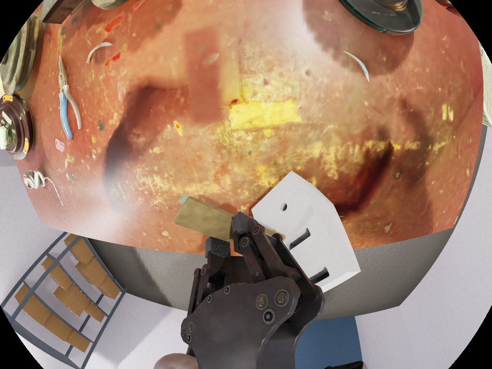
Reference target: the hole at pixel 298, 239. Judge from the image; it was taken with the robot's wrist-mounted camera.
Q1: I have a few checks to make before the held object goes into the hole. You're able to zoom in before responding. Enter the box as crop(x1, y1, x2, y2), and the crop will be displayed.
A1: crop(200, 190, 340, 330)
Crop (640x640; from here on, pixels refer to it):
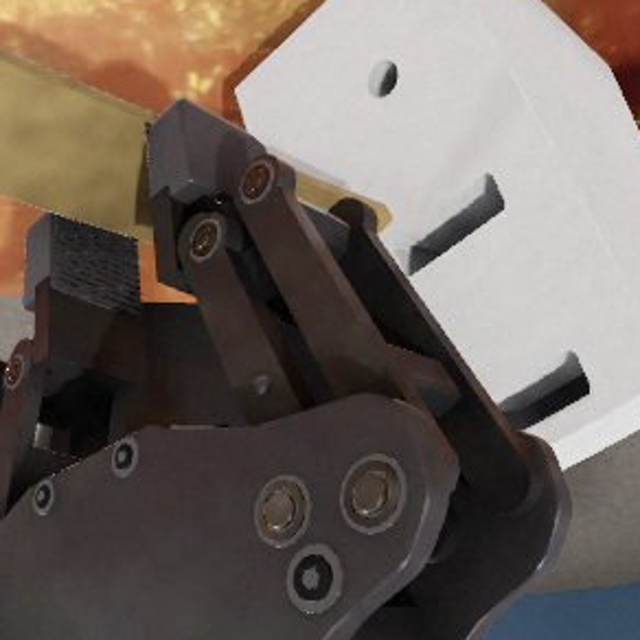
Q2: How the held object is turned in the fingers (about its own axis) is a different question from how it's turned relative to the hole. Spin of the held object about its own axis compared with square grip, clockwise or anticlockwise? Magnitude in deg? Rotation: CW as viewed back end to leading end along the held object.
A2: 9.8 deg anticlockwise
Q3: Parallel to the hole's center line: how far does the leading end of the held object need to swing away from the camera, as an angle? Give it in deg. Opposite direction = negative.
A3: -0.3
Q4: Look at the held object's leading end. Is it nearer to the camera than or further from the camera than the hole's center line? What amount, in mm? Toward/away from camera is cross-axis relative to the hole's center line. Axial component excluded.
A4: 11.7 mm further
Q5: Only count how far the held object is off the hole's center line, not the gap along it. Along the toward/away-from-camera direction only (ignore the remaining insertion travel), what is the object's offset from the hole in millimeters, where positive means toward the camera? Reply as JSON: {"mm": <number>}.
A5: {"mm": -11.7}
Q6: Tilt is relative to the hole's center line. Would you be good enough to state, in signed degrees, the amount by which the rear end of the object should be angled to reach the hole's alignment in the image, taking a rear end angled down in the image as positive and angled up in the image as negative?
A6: +3.2°
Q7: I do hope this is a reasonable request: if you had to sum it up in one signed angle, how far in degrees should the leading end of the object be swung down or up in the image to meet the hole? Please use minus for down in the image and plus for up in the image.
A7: +3.2°
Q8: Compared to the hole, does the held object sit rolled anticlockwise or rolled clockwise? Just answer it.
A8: Anticlockwise
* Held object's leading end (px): (354, 248)
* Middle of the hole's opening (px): (447, 226)
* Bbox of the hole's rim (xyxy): [392, 169, 507, 279]
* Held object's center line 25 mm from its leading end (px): (269, 221)
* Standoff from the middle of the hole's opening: 13.1 mm
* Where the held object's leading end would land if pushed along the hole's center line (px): (394, 257)
